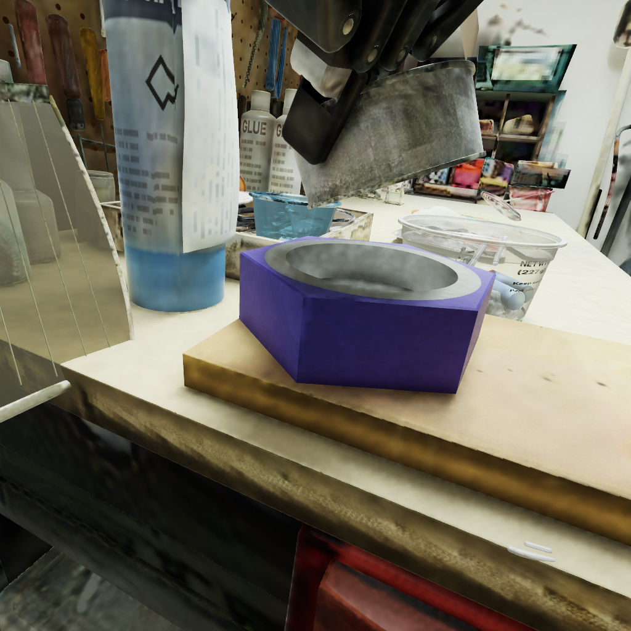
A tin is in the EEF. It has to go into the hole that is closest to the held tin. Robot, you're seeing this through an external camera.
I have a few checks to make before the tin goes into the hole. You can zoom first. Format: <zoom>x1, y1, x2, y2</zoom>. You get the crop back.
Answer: <zoom>160, 10, 490, 340</zoom>
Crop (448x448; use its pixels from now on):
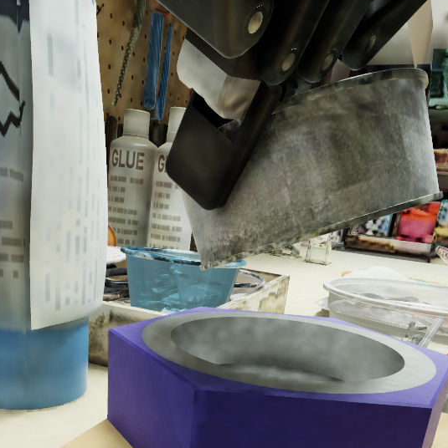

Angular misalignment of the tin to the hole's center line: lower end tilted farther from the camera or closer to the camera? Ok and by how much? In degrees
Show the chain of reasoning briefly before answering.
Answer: If it were straight, the tin would be seen about 87° from end-on
It's seen about 90° from end-on
Its rear end leans 90 - 87 = 3° farther from the camera, so its lower end points closer to the camera
Answer: 3° closer

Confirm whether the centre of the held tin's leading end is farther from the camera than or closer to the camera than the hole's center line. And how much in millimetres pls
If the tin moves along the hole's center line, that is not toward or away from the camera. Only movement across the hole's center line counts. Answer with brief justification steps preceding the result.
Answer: Lower end at (314, 237), hole at (285, 342)
Gap along the axis ≈ 37.9 mm
Pushed straight in, it lands at (298, 341)
Its miss has a component of 3.2 px farther from the camera
Scale that way ≈ 0.63 px/mm
Offset = 3.2 / 0.63 = 5.1 mm
Answer: 5.1 mm farther

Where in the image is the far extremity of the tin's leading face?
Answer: (315, 236)

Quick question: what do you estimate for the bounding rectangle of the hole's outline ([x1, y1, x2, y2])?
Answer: [170, 316, 404, 381]

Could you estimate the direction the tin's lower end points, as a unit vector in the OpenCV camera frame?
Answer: [0.28, 0.92, 0.27]

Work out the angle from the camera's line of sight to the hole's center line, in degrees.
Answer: 76

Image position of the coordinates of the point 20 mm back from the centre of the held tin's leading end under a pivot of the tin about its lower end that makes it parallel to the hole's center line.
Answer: (324, 175)

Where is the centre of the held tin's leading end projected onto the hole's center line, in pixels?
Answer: (301, 236)
